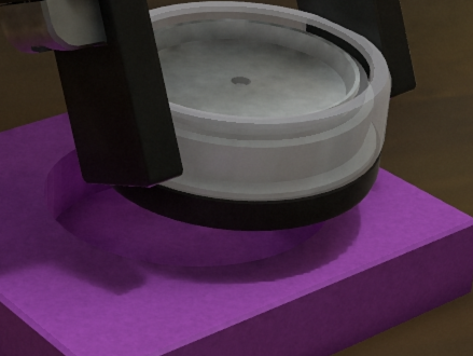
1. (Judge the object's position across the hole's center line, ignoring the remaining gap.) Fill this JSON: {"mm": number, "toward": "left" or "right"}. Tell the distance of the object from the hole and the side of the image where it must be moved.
{"mm": 9.5, "toward": "left"}

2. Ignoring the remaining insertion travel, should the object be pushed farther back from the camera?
Yes.

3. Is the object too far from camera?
No
